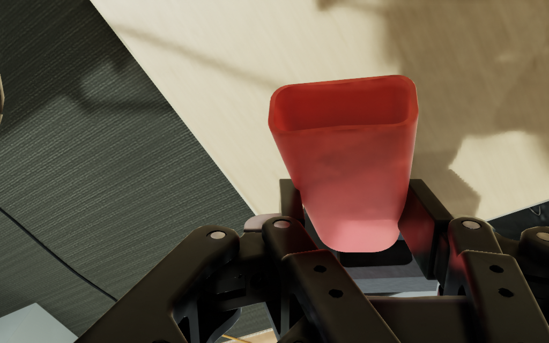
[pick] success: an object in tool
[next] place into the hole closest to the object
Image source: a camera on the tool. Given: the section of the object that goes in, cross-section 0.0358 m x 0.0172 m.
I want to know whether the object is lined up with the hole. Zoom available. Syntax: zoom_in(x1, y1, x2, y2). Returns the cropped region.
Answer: zoom_in(190, 10, 500, 320)
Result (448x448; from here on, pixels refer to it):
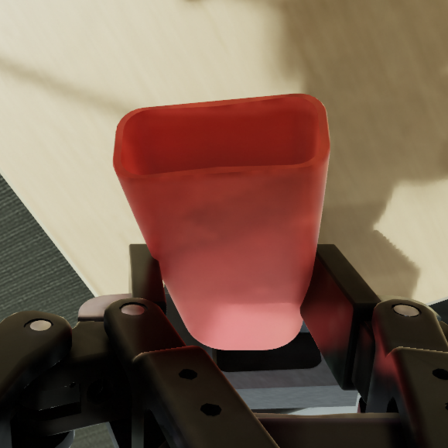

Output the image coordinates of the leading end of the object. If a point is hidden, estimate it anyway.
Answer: (245, 330)

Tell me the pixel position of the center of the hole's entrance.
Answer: (265, 344)

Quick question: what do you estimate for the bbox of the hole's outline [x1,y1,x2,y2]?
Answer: [211, 316, 323, 372]

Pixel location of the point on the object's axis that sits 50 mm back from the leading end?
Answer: (235, 262)

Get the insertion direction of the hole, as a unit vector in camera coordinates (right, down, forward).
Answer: [0.24, 0.55, 0.80]

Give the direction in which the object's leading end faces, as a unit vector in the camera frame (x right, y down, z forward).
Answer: [0.22, 0.50, 0.84]

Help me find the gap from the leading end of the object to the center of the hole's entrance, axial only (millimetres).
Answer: 13.0 mm

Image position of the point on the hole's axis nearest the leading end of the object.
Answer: (263, 328)

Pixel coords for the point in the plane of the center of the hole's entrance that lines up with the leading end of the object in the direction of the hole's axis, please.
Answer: (248, 346)

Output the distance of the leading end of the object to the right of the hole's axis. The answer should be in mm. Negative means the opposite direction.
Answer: -6.2

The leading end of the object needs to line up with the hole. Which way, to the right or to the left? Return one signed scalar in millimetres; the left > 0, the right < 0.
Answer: -6.2

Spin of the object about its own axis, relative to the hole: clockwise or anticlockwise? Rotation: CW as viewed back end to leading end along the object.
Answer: Clockwise

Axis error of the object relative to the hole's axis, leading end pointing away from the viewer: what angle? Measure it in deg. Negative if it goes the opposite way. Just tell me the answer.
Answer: 4

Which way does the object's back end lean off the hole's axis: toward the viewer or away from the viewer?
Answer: Toward

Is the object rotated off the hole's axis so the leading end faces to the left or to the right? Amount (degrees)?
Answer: Left, 1 degree
